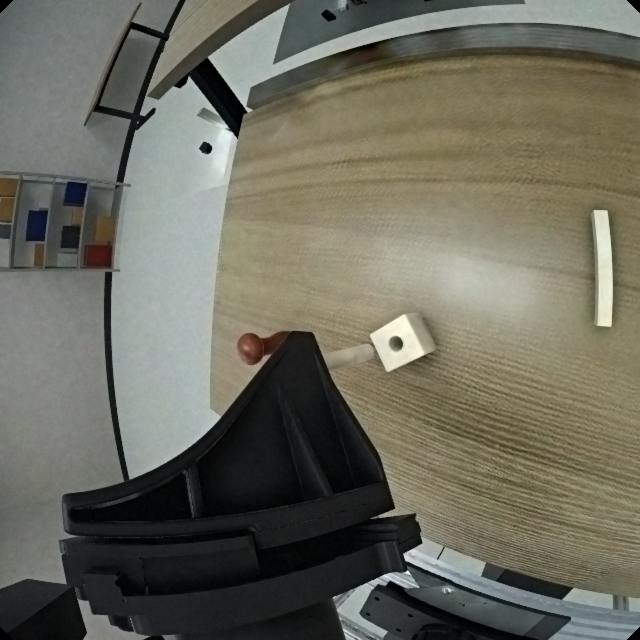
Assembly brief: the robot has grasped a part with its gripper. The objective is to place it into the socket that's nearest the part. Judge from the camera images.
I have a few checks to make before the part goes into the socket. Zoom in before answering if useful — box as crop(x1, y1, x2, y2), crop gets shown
crop(310, 280, 440, 410)
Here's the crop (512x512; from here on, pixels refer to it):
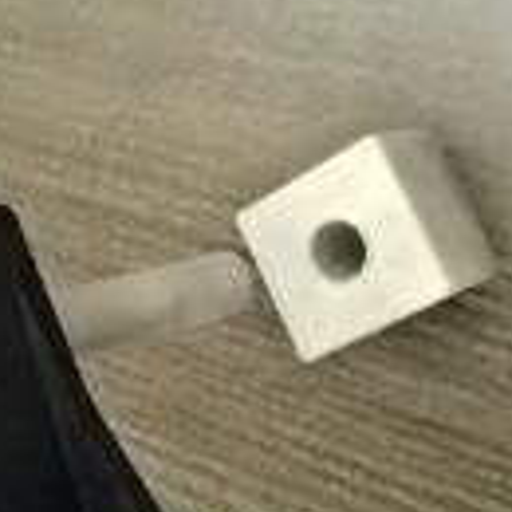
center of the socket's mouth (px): (337, 251)
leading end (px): (229, 281)
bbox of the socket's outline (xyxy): [309, 220, 365, 282]
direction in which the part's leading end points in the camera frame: [0.79, -0.12, 0.60]
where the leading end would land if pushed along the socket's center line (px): (336, 251)
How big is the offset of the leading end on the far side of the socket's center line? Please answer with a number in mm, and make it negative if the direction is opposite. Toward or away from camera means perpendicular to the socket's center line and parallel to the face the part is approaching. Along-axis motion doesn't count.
0
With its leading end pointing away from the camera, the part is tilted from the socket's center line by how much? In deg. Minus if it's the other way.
-15
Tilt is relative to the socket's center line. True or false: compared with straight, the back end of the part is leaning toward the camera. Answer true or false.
false
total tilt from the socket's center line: 15°
